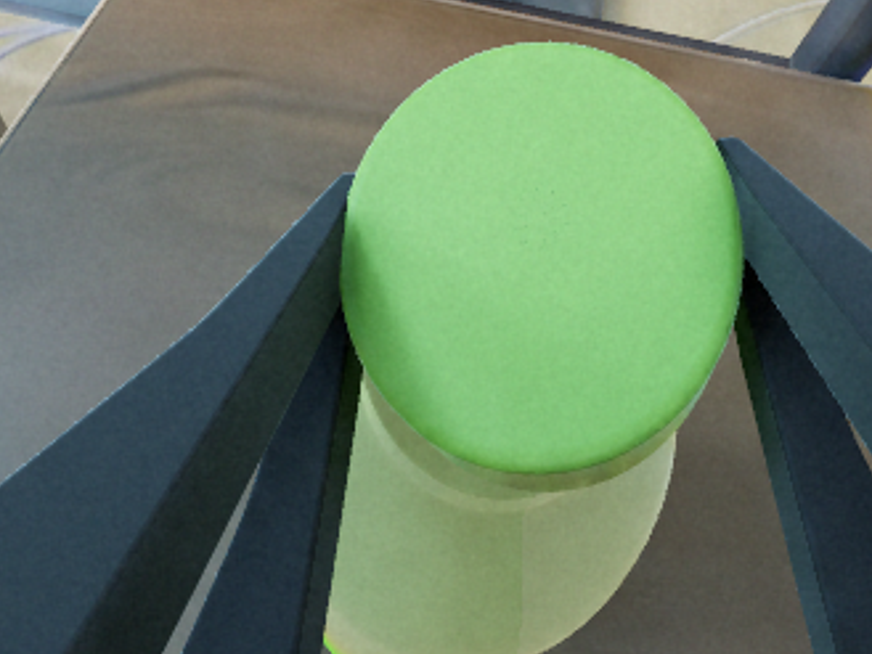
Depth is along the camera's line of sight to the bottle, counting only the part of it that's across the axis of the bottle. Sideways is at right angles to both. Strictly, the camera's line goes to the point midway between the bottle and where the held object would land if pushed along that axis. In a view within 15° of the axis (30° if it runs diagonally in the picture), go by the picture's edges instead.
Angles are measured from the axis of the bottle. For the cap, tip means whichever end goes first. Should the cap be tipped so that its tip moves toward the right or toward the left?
Its tip should move toward the left.

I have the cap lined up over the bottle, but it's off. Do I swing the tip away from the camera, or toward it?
Toward the camera.

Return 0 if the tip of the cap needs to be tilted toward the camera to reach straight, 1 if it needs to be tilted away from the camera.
0

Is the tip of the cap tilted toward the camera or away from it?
away

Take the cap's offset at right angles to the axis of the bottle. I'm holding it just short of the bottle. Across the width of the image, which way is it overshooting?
To the right.

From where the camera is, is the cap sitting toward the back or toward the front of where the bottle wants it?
back
